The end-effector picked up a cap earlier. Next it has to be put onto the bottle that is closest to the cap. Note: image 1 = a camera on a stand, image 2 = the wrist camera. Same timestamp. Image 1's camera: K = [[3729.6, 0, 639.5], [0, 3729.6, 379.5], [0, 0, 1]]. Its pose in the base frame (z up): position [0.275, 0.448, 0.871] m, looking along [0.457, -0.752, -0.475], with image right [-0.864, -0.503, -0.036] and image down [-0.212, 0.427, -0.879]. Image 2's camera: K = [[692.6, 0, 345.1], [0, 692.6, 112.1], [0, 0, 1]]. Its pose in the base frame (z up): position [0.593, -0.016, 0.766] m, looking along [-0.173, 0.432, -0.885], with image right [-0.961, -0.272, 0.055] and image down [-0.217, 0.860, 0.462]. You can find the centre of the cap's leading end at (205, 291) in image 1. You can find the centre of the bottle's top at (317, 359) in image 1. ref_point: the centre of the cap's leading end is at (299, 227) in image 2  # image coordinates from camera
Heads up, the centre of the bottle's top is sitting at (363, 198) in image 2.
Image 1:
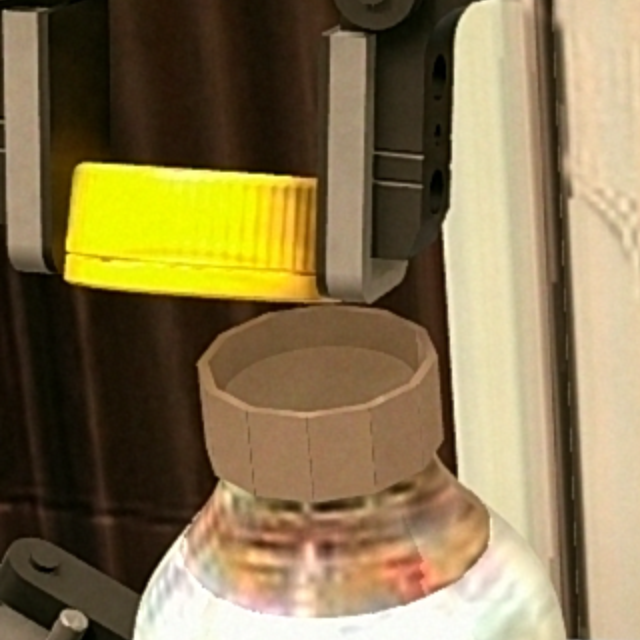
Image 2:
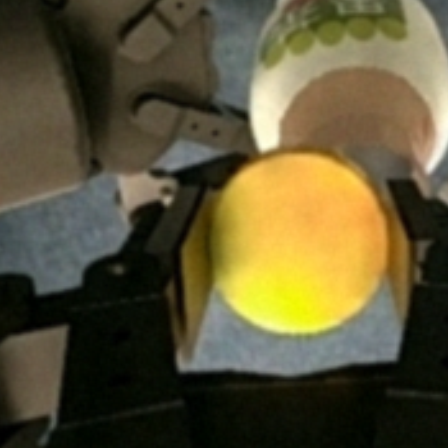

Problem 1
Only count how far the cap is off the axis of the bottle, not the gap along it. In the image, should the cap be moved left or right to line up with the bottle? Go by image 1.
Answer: Right
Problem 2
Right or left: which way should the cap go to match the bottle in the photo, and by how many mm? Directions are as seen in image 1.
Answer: Right, 14.7 mm
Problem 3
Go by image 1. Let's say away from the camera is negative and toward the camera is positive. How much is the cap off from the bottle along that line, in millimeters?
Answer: -4.9 mm
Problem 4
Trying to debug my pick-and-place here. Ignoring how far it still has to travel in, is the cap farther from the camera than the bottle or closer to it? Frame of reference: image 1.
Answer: Farther
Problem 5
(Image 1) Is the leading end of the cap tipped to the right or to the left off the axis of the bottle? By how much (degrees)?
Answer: left, 9.2°
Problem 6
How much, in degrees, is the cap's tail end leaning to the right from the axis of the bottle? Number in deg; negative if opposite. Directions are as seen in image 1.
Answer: 9.2
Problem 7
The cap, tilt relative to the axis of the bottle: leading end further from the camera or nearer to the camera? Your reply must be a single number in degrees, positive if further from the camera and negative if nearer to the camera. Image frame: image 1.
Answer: -24.4
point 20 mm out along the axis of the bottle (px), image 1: (306, 231)
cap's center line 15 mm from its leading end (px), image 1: (212, 184)
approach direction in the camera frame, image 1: [0.04, 0.88, 0.48]
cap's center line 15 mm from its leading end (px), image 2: (298, 241)
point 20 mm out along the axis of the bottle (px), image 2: (370, 250)
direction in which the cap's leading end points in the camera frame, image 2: [-0.05, -0.03, 1.00]
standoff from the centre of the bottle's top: 9.7 mm
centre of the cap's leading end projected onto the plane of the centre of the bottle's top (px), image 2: (299, 203)
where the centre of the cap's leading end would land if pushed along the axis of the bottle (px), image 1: (211, 352)
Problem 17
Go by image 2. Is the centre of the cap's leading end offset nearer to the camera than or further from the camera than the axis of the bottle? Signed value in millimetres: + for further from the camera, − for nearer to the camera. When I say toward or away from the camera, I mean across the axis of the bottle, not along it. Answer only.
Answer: 0.2
